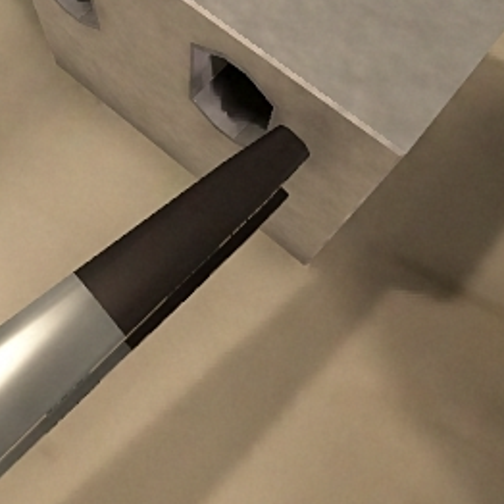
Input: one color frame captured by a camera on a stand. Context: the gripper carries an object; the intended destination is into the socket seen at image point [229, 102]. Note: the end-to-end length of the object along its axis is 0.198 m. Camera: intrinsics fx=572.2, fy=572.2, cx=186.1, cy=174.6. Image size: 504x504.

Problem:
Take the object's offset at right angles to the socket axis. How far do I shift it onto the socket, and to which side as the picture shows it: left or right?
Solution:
11.3 mm to the left
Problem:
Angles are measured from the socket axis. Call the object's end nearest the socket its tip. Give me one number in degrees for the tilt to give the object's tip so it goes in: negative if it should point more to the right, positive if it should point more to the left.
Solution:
+8°
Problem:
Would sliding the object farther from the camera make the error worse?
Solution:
No
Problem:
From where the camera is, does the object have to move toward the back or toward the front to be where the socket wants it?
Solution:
back
